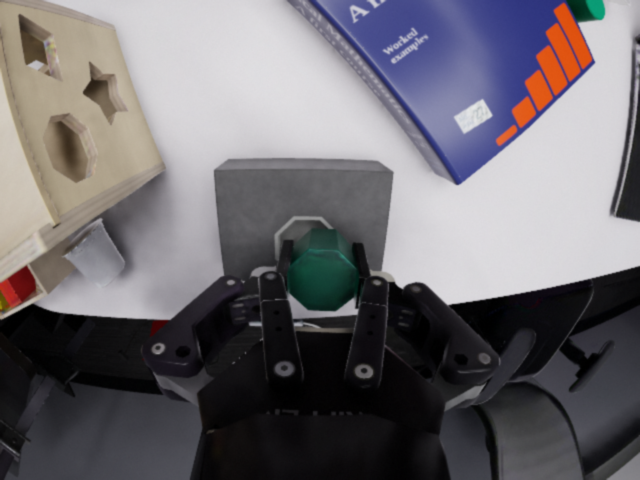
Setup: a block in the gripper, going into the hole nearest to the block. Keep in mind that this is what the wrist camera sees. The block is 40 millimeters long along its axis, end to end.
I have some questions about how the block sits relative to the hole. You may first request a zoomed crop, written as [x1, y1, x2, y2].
[260, 180, 410, 330]
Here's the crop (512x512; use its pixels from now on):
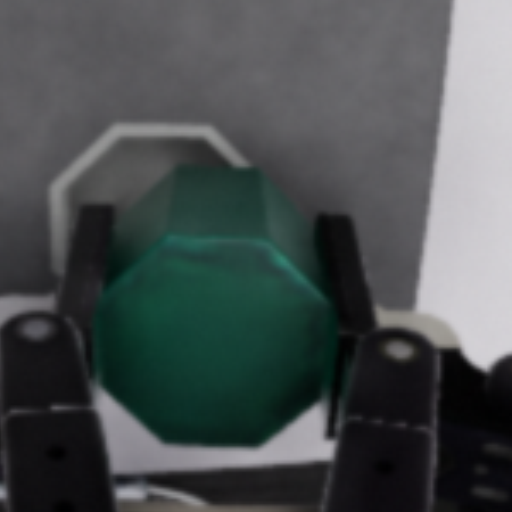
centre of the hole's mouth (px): (160, 229)
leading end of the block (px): (213, 258)
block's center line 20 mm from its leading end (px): (213, 300)
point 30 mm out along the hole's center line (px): (165, 305)
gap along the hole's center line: 7 mm
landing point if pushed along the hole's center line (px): (211, 241)
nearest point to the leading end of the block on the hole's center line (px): (161, 245)
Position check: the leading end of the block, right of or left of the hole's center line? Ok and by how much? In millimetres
10 mm right
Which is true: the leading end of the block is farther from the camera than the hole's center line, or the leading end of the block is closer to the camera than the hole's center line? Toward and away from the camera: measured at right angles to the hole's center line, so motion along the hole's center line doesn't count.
farther
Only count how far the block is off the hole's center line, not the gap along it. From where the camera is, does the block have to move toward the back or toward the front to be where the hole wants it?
front
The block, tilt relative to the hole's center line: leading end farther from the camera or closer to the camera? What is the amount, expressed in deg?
6° farther
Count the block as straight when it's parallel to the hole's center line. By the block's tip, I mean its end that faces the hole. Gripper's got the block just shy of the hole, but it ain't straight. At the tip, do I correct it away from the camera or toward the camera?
Toward
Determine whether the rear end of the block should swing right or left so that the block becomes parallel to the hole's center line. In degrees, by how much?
4° right
